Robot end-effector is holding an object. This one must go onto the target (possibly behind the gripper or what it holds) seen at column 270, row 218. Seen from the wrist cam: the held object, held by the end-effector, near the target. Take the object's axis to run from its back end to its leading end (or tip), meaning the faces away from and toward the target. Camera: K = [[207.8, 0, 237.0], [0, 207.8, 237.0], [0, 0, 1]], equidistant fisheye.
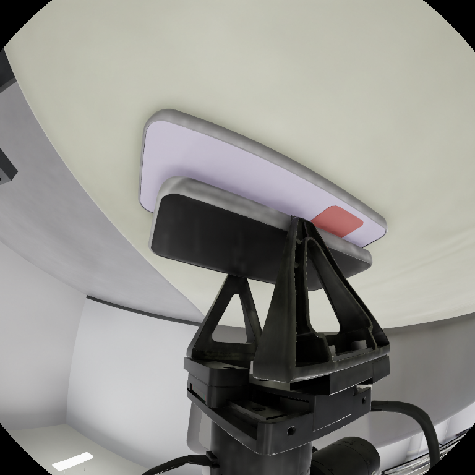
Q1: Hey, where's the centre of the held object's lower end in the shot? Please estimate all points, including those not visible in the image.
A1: (269, 247)
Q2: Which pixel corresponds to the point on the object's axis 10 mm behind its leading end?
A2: (269, 260)
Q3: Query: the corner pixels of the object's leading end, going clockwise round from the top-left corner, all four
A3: (166, 167), (374, 252), (312, 282), (150, 240)
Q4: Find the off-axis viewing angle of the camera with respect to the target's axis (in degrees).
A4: 54 degrees
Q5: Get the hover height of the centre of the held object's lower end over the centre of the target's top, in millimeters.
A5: 7.0 mm
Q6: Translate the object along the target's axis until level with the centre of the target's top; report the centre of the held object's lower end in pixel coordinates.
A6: (269, 239)
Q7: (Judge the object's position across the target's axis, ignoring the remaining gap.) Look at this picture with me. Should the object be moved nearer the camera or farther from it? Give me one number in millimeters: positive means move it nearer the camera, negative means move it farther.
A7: +24.8 mm
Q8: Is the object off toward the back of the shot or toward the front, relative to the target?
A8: Toward the back
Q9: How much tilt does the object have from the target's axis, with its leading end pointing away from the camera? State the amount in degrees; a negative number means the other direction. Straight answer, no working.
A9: +1
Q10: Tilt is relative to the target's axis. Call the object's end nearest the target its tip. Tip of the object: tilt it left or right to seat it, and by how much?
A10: Right by 3°
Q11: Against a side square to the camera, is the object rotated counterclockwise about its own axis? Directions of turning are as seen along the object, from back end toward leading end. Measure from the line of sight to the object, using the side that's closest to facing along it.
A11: no
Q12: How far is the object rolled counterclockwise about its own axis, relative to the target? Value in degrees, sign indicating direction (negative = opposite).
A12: -2
